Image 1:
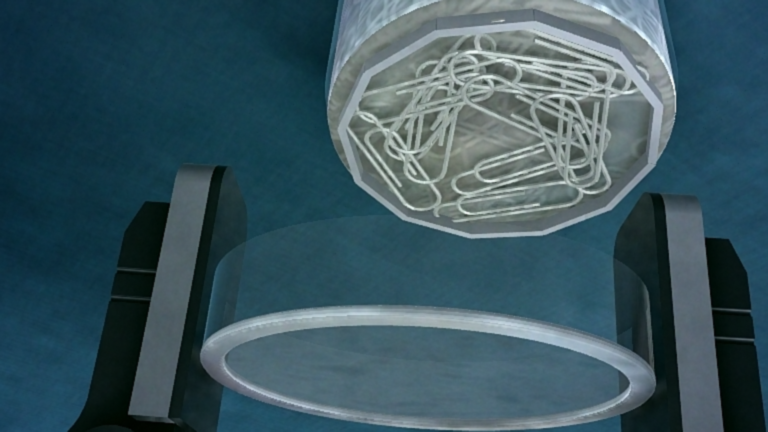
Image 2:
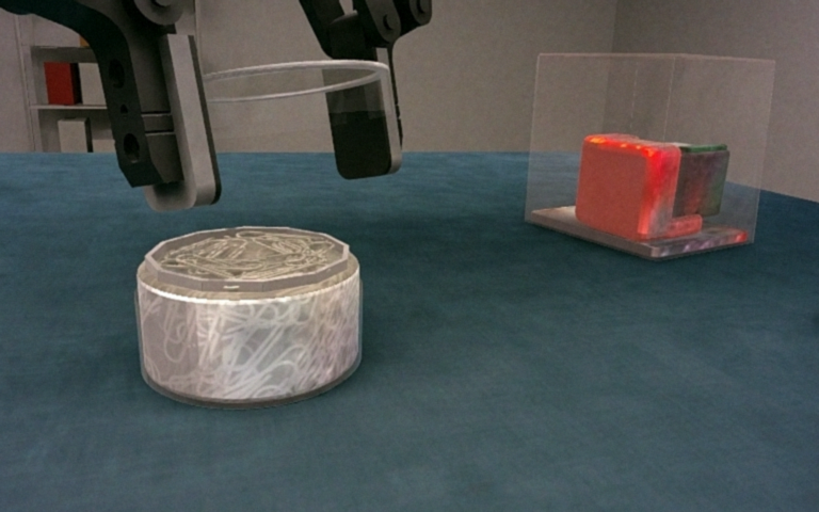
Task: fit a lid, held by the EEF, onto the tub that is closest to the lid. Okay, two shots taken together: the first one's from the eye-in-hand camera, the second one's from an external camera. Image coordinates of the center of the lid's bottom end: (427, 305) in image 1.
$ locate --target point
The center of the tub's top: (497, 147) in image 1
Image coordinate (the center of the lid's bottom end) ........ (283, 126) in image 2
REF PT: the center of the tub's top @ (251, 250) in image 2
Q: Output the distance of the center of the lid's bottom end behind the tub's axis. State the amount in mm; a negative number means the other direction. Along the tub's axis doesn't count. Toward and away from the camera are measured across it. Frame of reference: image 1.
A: -3

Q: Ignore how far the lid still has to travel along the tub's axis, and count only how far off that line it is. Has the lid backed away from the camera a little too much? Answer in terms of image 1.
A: No

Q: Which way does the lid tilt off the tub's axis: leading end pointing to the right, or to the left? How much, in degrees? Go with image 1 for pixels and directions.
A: right, 1°

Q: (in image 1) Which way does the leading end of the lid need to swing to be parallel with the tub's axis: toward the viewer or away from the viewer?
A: away

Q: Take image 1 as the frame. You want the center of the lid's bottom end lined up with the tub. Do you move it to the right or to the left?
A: right

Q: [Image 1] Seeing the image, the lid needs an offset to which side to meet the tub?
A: The right

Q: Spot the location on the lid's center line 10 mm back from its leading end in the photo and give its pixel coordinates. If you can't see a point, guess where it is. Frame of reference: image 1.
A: (424, 373)

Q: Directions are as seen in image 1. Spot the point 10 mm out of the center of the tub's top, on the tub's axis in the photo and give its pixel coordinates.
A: (497, 193)

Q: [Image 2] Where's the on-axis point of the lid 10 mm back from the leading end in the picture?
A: (277, 89)

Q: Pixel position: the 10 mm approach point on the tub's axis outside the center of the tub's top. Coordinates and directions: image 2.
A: (250, 214)

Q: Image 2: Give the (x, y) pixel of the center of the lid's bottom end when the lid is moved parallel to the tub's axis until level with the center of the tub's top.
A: (285, 244)

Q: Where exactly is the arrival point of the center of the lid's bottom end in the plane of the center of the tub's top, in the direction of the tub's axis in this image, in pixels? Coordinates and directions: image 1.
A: (435, 135)
